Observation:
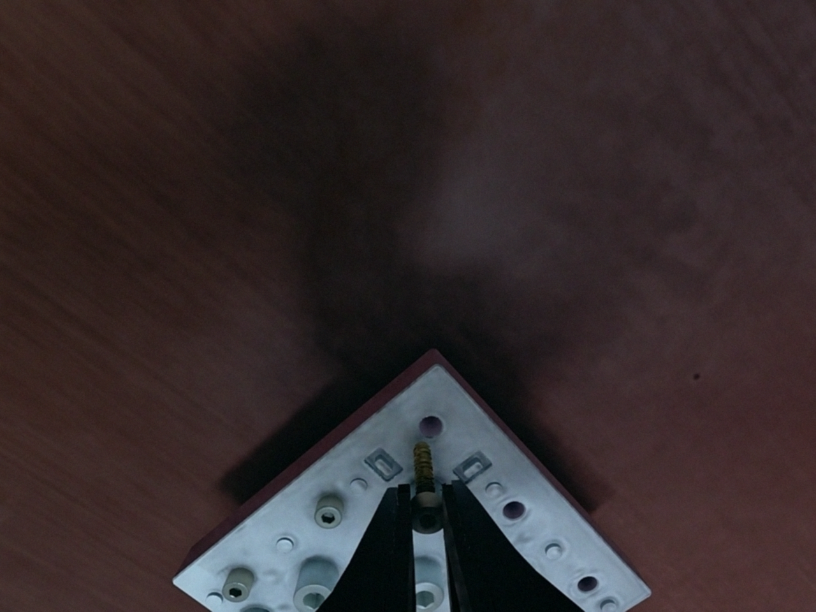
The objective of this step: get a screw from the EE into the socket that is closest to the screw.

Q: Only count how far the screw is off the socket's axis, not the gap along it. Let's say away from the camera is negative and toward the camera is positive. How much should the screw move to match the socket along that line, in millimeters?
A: +4.5 mm
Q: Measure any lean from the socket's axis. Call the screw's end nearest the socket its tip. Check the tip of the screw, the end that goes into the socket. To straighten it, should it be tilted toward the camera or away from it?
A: Away from it
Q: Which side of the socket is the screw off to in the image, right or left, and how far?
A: Left, 3.3 mm
